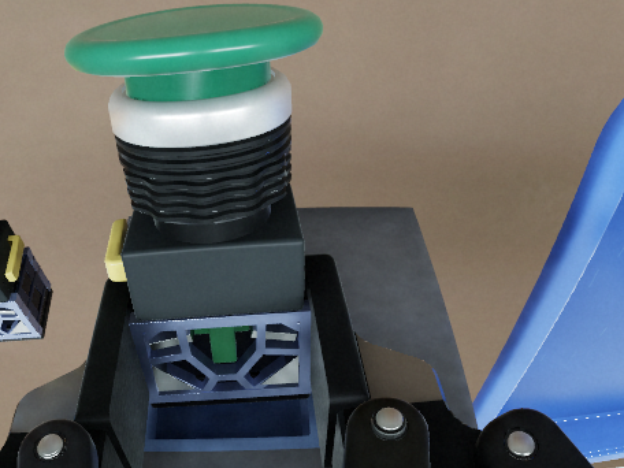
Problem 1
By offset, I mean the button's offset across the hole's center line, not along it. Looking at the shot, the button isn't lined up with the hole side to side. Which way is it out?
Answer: Right
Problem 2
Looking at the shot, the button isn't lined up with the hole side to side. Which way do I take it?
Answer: Left
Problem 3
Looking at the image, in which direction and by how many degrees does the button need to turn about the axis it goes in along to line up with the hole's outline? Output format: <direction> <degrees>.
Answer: clockwise 2
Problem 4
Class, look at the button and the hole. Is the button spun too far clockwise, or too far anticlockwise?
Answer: anticlockwise
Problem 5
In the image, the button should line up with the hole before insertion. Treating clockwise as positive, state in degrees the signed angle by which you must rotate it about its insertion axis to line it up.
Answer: +2°
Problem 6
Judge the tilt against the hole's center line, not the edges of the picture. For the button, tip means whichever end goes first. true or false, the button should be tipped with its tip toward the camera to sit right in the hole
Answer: false
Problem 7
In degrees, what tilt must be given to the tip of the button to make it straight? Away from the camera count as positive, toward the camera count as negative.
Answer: +11°
